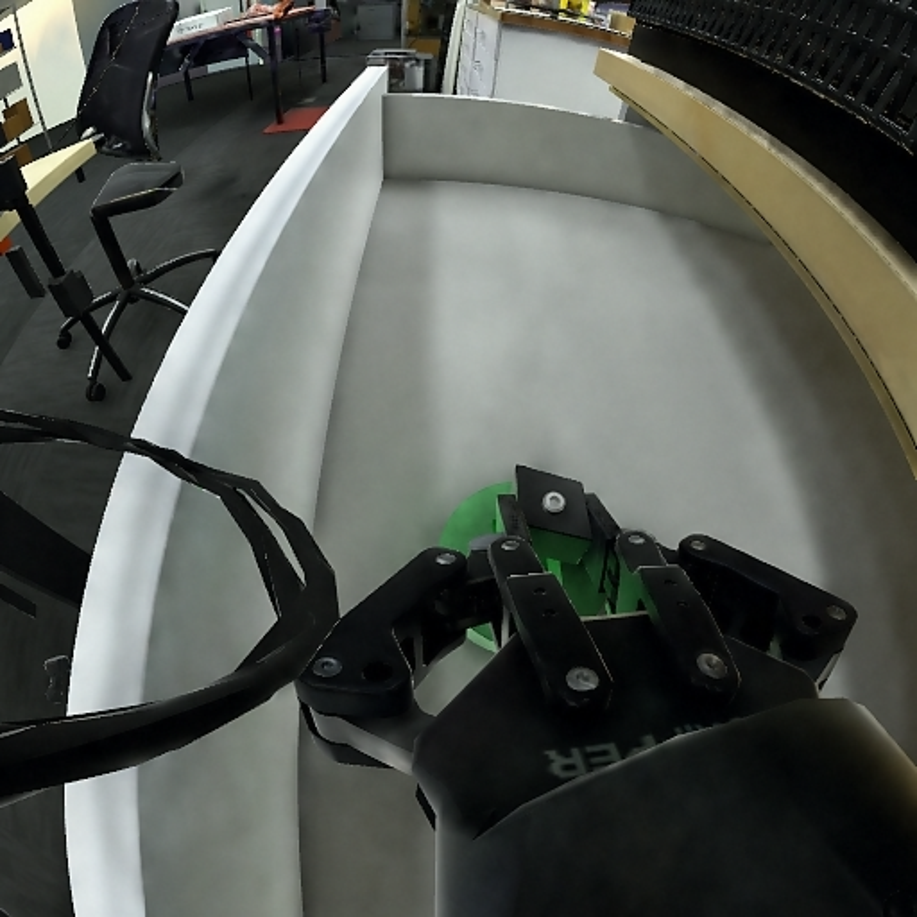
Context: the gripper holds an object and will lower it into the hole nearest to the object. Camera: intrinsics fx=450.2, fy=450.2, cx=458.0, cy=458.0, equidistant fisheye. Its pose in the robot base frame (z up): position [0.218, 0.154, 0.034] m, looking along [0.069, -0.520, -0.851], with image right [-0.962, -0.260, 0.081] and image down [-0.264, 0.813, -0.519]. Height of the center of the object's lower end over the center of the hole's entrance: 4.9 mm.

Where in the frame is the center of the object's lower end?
[542, 529]

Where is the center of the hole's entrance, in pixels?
[527, 559]

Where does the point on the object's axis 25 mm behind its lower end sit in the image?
[554, 500]

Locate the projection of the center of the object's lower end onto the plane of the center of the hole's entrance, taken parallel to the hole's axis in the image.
[539, 533]

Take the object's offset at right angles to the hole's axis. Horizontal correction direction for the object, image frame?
left

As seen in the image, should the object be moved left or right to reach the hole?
Left

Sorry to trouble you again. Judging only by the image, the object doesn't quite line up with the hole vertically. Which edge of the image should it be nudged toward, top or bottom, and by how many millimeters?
Bottom, 11.2 mm

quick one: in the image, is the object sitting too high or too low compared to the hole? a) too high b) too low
a

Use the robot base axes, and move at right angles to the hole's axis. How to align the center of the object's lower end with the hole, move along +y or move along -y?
+y

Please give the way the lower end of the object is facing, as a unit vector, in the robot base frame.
[-0.09, 0.00, -1.00]

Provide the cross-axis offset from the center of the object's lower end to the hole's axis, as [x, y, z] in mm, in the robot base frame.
[2.6, 12.3, 0.0]

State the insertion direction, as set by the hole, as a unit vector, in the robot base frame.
[0.00, 0.00, -1.00]

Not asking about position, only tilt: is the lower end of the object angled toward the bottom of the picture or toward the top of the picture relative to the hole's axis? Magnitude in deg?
Down, 1°
